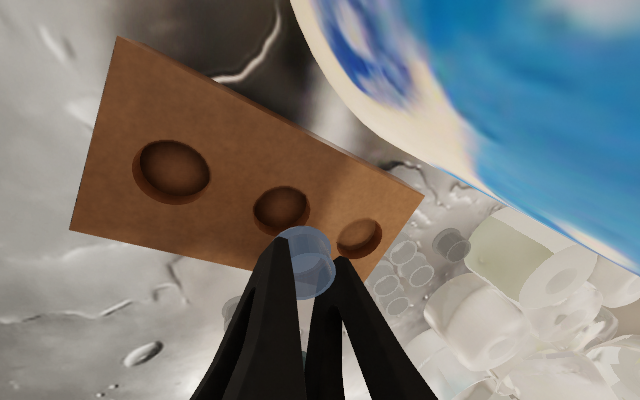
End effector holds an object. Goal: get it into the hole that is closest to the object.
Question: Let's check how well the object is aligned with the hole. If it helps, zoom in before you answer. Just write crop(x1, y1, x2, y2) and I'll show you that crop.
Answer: crop(220, 130, 390, 300)
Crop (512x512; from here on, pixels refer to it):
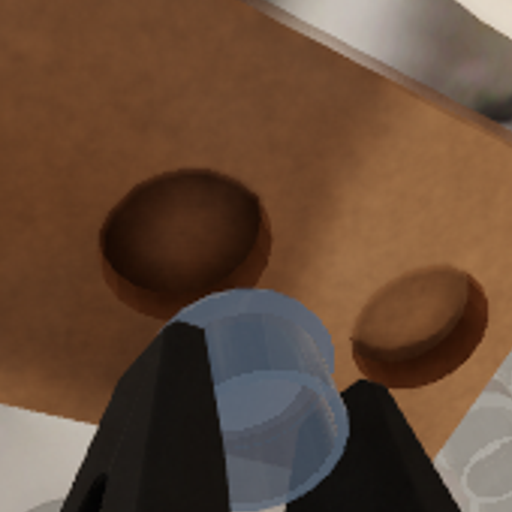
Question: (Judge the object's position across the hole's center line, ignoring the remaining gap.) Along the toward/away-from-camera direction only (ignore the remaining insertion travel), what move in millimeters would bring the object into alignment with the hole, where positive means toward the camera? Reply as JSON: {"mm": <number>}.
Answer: {"mm": 3.2}
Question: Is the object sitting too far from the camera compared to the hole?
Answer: Yes
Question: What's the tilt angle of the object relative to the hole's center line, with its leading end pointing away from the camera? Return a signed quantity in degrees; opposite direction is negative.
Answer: 0.4
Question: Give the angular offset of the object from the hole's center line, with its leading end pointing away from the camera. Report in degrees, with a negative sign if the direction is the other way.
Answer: 0.4
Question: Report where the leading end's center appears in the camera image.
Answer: [238, 367]
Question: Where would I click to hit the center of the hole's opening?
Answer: [187, 248]
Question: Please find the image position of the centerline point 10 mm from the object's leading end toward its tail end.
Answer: [254, 424]
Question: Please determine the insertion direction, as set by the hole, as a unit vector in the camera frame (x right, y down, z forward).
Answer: [-0.26, -0.44, 0.86]
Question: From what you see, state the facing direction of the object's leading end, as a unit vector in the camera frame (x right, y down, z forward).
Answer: [-0.25, -0.44, 0.87]
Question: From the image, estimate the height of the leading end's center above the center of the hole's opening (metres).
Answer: 0.0249 m
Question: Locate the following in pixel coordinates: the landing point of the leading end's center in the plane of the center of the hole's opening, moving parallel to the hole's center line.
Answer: [205, 262]
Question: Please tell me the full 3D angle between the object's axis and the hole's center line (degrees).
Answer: 1.1°
